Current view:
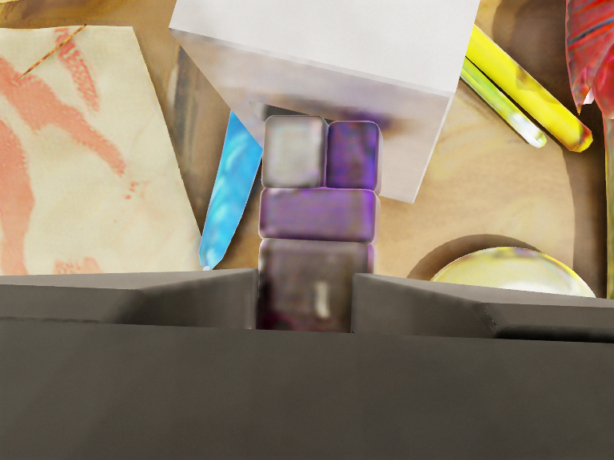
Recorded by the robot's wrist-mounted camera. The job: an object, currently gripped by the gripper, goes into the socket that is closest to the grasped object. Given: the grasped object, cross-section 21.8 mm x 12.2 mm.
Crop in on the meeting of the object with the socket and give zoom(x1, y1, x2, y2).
zoom(150, 0, 510, 360)
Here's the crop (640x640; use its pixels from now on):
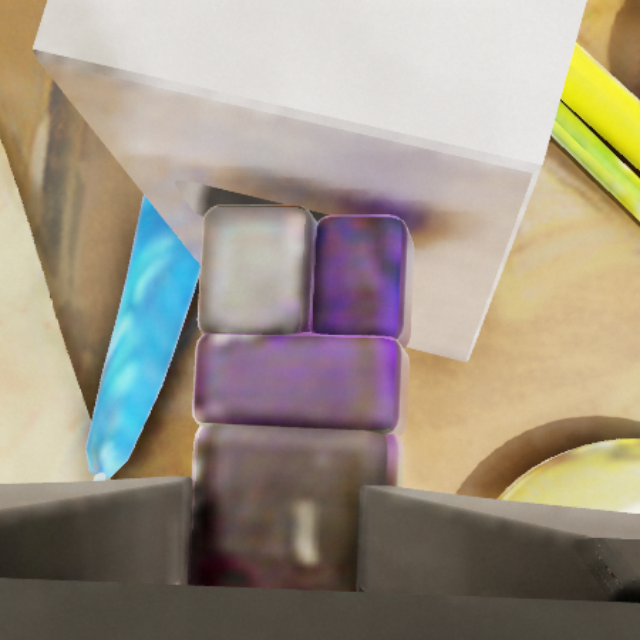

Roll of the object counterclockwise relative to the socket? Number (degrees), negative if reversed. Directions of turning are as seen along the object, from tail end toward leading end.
5

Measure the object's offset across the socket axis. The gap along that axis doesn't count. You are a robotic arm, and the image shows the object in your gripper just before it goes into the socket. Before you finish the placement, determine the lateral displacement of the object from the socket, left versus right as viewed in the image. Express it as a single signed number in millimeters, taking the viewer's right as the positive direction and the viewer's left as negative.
+2.6 mm

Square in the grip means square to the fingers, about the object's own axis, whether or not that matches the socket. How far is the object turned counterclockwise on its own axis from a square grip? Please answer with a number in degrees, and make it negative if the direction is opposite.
13

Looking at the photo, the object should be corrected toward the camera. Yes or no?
No

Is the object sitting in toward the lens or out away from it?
in

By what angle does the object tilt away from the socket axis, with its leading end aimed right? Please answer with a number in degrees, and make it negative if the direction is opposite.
-13

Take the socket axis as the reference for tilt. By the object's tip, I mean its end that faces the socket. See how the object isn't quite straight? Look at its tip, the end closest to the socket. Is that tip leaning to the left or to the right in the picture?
Left

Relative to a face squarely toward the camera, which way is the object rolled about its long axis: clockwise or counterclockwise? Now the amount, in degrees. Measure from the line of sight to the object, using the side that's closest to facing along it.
counterclockwise, 11°

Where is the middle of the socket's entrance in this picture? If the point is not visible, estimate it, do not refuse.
[283, 221]

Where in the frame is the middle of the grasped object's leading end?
[309, 214]

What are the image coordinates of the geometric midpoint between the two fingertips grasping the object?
[271, 536]

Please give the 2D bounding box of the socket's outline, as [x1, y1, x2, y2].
[170, 176, 386, 262]

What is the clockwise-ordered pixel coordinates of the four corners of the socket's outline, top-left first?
[170, 176], [384, 228], [386, 262], [196, 216]

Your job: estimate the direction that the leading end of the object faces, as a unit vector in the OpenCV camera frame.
[0.05, -1.00, 0.06]

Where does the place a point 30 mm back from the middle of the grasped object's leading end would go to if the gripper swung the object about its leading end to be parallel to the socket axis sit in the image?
[233, 480]

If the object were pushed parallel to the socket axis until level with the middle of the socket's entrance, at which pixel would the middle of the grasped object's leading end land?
[313, 201]
